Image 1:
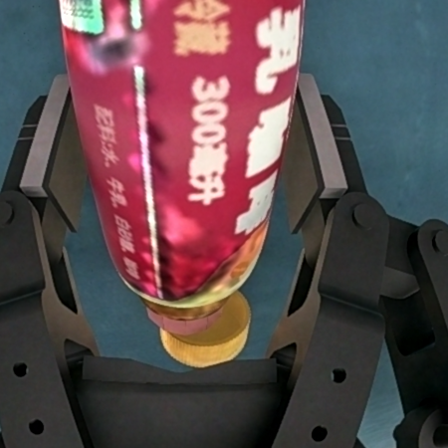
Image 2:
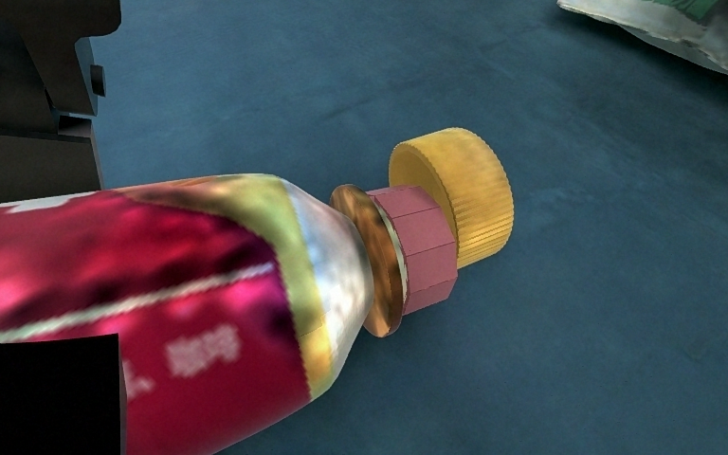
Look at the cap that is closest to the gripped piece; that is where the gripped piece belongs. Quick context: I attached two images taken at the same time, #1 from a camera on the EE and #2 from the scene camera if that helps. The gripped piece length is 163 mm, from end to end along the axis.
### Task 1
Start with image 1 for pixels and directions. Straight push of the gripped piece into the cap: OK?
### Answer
No. Tilt the gripped piece's back end 11° farther from the camera, pivoting on its leading end. Move the gripped piece 8.4 mm right and 1.6 mm closer to the camera. Then guide it straight in.
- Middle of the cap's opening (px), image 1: (204, 310)
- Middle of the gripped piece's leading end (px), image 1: (184, 300)
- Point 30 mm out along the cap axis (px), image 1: (207, 254)
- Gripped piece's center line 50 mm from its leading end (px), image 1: (184, 211)
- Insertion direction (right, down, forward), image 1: [0.03, 0.86, 0.51]
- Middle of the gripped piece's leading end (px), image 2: (417, 242)
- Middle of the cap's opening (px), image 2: (417, 210)
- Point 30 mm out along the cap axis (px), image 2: (315, 247)
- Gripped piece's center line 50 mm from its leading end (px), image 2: (217, 301)
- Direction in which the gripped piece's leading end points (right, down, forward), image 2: [0.91, -0.23, 0.35]
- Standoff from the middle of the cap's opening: 4.0 mm
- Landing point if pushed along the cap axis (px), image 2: (430, 237)
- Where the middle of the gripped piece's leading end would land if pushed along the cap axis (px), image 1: (184, 307)
